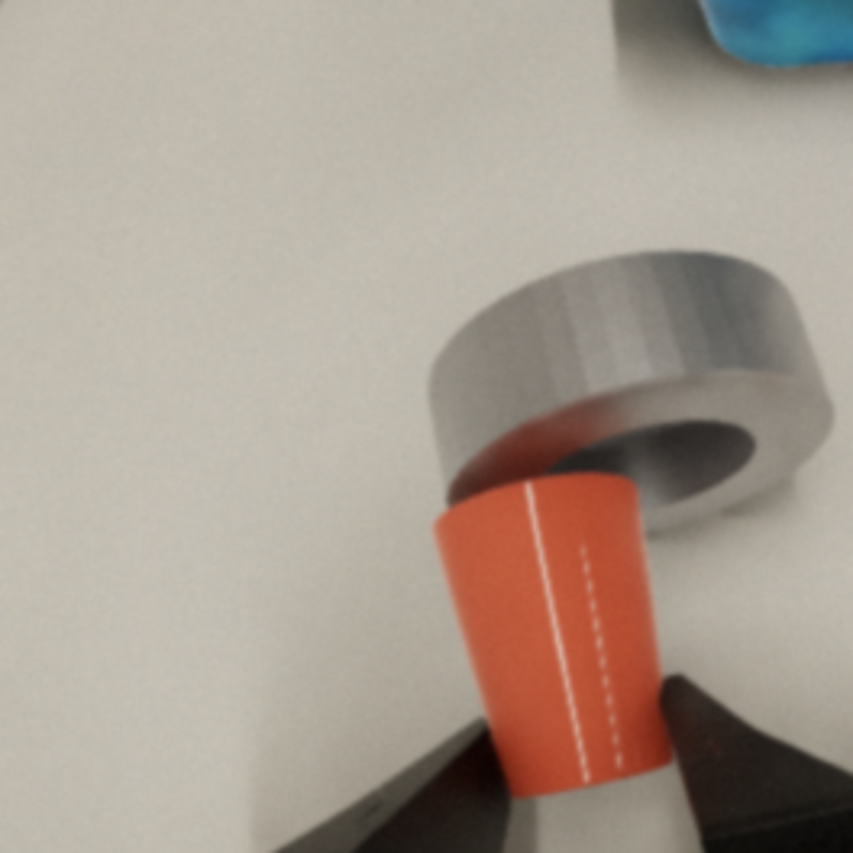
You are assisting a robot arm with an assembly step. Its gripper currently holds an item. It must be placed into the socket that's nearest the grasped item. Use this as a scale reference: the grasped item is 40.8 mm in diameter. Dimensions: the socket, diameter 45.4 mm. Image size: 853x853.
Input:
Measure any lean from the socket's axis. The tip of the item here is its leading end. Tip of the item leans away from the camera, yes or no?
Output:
No

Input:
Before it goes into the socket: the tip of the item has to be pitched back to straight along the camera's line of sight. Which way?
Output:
Away from the lens

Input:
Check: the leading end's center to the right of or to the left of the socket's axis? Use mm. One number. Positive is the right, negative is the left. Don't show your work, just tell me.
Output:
-22.7

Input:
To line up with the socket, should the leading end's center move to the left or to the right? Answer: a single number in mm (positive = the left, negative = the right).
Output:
-22.7

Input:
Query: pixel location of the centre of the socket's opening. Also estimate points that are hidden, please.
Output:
(645, 474)

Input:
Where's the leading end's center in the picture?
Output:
(534, 511)

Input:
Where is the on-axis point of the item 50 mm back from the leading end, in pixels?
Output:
(589, 765)

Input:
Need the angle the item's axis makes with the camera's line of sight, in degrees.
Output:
74°

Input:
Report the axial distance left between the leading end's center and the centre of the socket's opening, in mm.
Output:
2.7 mm

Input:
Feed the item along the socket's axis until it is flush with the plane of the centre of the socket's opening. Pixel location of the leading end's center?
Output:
(532, 498)

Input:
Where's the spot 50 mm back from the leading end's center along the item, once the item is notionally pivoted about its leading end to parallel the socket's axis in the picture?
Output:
(590, 765)

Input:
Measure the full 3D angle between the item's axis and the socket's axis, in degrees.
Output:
4°
